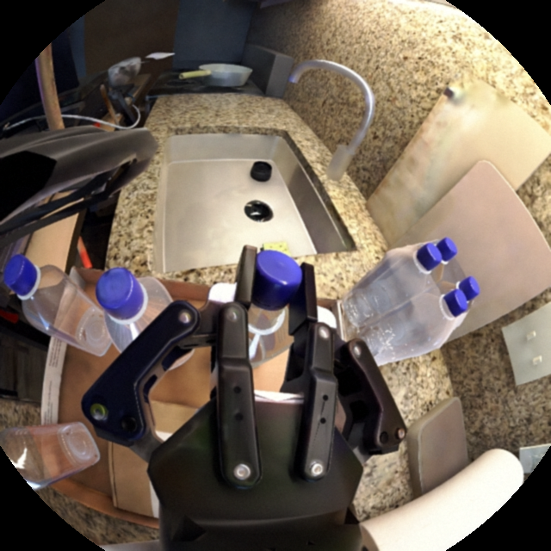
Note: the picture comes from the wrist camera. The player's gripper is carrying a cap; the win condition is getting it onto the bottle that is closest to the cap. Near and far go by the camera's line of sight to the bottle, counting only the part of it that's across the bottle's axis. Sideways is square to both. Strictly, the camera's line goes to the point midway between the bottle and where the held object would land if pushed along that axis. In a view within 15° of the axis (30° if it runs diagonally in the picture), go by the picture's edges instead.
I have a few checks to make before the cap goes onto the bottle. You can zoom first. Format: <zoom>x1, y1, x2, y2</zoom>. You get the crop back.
<zoom>220, 250, 320, 350</zoom>
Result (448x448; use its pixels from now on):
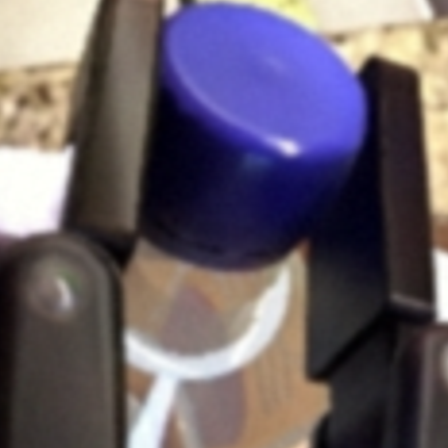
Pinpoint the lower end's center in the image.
(204, 187)
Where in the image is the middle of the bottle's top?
(210, 230)
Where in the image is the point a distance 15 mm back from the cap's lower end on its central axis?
(246, 108)
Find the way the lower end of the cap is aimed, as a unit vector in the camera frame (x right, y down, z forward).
[-0.37, 0.70, 0.61]
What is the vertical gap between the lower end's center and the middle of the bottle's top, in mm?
7.7
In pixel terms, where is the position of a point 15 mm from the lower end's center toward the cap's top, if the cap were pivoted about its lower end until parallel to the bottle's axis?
(230, 135)
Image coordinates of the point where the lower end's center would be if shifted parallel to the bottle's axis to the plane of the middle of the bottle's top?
(193, 209)
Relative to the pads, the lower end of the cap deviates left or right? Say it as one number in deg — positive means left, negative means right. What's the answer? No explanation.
+1
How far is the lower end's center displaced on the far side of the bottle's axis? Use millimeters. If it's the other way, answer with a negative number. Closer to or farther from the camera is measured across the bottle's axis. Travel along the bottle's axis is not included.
+1.7
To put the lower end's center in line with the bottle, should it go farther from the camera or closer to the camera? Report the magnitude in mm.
1.7 mm closer
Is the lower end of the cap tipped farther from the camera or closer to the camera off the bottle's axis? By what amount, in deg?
20 degrees closer
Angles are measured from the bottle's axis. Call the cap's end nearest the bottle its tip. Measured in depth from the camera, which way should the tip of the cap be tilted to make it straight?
Away from the camera
